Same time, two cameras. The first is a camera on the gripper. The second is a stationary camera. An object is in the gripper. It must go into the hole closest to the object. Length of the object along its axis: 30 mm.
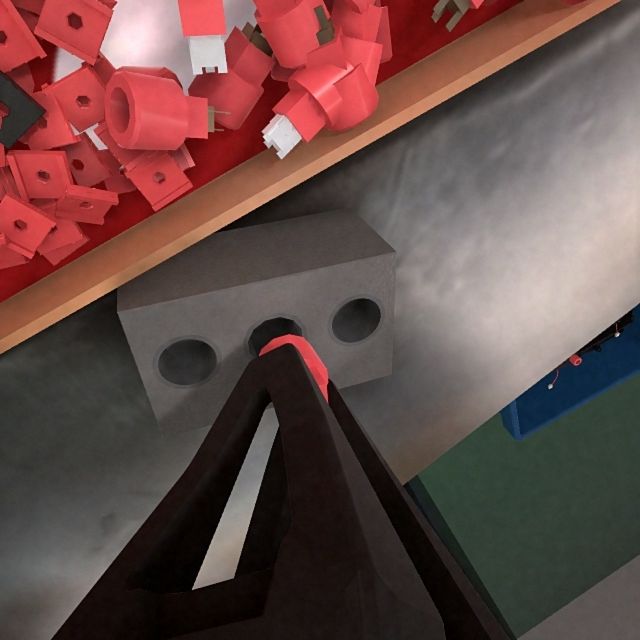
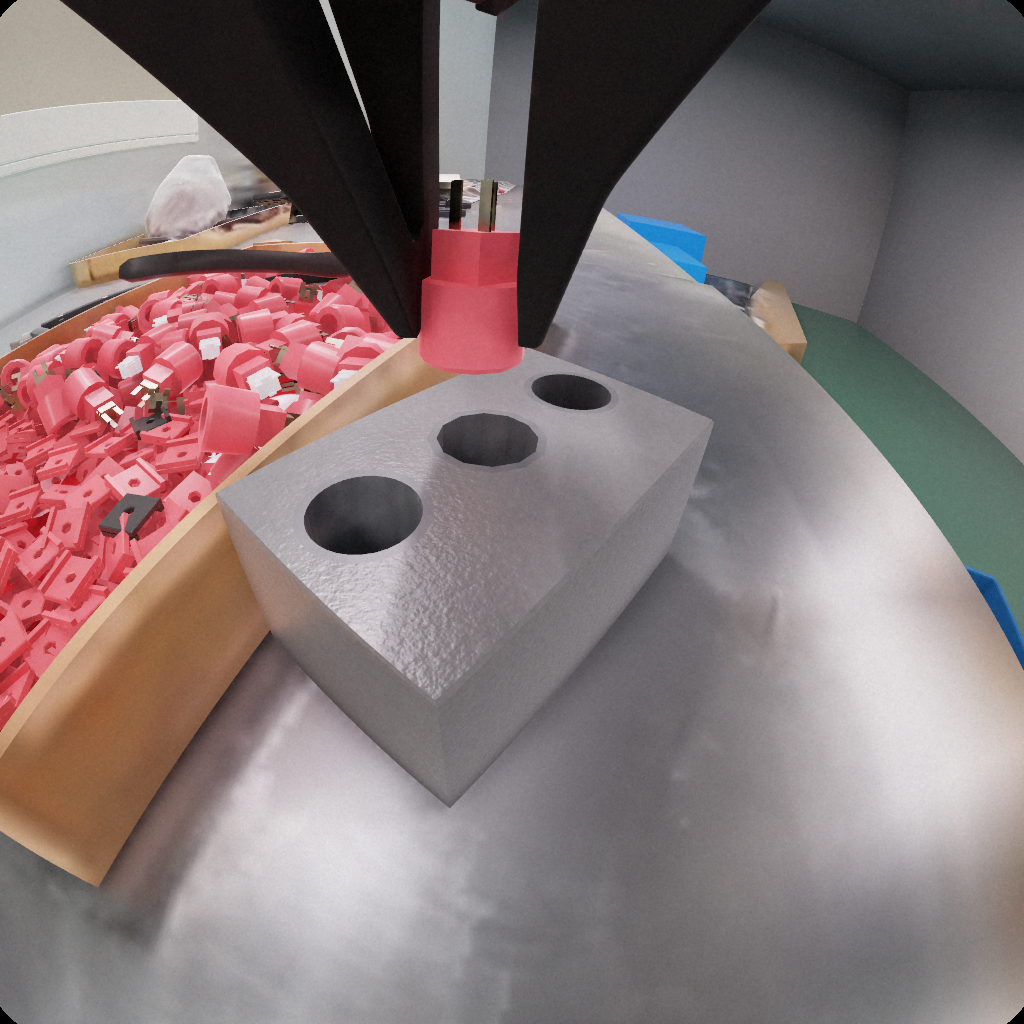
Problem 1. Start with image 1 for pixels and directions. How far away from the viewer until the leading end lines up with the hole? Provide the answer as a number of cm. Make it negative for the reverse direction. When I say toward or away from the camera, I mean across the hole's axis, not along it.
0.40
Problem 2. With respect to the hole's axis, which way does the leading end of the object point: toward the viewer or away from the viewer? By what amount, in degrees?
2° away
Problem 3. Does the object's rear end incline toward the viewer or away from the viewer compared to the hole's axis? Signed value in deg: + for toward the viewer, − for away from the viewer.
2
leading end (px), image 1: (283, 358)
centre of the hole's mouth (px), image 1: (275, 341)
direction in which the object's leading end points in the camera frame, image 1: [-0.38, -0.48, 0.79]
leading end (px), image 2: (471, 359)
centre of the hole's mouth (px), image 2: (487, 437)
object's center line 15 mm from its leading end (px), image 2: (475, 270)
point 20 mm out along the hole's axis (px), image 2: (494, 330)
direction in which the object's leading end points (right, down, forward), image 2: [-0.07, 0.82, 0.57]
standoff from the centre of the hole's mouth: 1.41 cm
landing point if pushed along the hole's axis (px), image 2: (468, 431)
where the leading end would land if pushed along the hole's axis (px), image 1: (272, 331)
